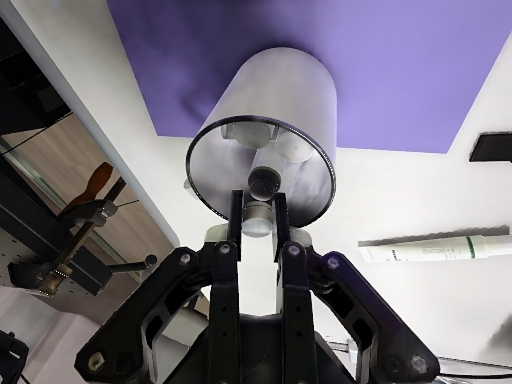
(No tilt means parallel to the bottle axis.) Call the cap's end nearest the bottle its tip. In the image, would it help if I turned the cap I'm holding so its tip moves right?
Yes
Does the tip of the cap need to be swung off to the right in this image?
Yes.
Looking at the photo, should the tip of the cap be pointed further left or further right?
It should be pointed further right.
